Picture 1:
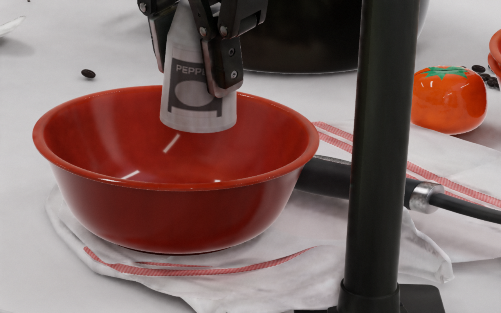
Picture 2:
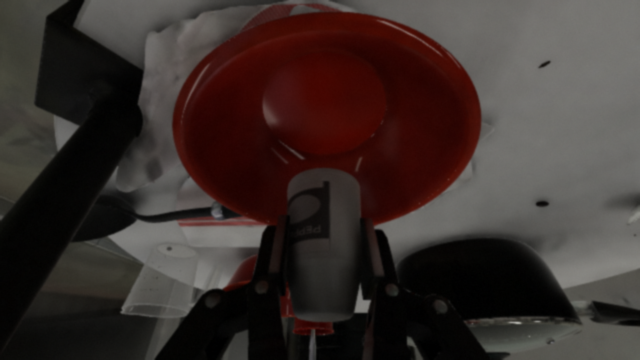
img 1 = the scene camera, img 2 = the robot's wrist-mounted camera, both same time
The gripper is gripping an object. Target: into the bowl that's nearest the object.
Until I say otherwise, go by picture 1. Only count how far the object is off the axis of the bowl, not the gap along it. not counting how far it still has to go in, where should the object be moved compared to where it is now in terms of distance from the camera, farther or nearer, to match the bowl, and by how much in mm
nearer, 10 mm

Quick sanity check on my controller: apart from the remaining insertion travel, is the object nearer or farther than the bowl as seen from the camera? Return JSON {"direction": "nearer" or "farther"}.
{"direction": "farther"}

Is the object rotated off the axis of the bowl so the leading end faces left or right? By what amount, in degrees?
1 degree left

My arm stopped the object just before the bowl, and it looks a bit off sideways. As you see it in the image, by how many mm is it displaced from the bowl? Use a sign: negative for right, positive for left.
-12 mm

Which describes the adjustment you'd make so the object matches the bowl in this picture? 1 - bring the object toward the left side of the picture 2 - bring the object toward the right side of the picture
1
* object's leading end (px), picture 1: [198, 119]
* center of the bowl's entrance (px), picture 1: [176, 131]
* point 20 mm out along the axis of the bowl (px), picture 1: [177, 98]
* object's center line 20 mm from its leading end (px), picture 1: [199, 86]
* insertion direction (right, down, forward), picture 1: [-0.04, 0.93, 0.38]
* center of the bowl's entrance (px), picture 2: [325, 169]
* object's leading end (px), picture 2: [323, 190]
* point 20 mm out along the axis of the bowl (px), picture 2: [326, 198]
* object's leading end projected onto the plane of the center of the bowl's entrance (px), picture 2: [323, 185]
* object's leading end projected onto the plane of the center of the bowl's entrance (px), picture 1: [197, 125]

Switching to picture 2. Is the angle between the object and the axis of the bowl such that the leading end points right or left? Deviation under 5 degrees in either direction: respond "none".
none

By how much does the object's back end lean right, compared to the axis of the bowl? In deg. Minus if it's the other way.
-1

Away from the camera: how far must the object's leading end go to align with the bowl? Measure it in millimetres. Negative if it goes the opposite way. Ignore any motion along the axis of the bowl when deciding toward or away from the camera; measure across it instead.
-15
